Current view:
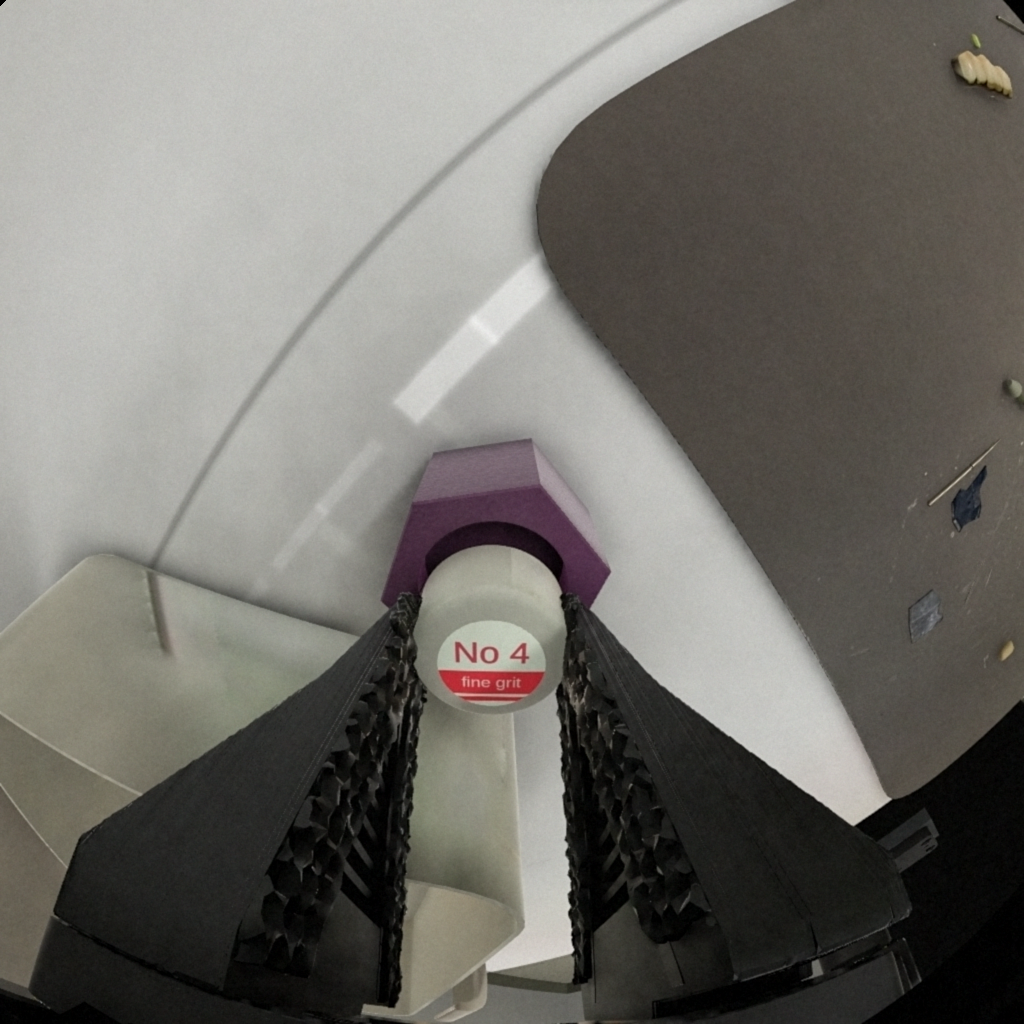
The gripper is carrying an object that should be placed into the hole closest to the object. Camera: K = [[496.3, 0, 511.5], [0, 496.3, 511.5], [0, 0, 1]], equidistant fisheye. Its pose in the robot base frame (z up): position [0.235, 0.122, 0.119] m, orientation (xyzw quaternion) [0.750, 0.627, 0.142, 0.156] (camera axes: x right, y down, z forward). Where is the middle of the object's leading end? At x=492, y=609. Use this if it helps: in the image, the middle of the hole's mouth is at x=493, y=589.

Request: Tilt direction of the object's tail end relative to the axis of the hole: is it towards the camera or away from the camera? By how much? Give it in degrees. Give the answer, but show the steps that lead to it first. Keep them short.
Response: Leading end at x=492, y=609
10 mm back along its center line: x=491, y=635
If it were straight, that would be at x=491, y=639
The difference has a component of 3.1 px towards the camera
At about 3.94 px/mm, that's 3.1 / 3.94 = 0.8 mm
Its tail end leans asin(0.8 / 10) = 5° that way, so its leading end points away from the camera
Answer: 5° towards

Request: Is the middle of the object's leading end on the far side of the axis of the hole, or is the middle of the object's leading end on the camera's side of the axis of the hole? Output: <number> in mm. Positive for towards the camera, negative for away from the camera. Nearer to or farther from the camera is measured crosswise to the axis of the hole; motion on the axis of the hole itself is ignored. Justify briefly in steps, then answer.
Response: Leading end at x=492, y=609, hole at x=493, y=589
Gap along the axis ≈ 2.6 mm
Pushed straight in, it lands at x=492, y=602
Its miss has a component of 13.2 px away from the camera
Scale that way ≈ 3.83 px/mm
Offset = 13.2 / 3.83 = 3.4 mm
Answer: -3.4

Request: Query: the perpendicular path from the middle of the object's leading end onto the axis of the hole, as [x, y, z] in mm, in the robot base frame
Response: [-3.3, 0.8, 0.0]

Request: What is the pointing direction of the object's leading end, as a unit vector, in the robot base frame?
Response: [0.08, -0.02, -1.00]

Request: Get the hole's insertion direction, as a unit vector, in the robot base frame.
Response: [0.00, 0.00, -1.00]

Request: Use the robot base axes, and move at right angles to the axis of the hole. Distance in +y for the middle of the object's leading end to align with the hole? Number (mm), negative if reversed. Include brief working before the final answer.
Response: Move right ≈ 0.1 mm, along [0.22, 0.98, 0.00]
Move away from the camera ≈ -3.4 mm, along [0.98, -0.22, 0.00]
y: 0.1 × 0.98 + -3.4 × -0.22 = 0.8 mm
Answer: 0.8

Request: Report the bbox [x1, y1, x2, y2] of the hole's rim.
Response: [418, 521, 568, 647]

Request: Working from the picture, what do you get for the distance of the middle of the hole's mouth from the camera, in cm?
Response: 10.6 cm

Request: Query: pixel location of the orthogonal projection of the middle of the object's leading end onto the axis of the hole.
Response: x=493, y=596
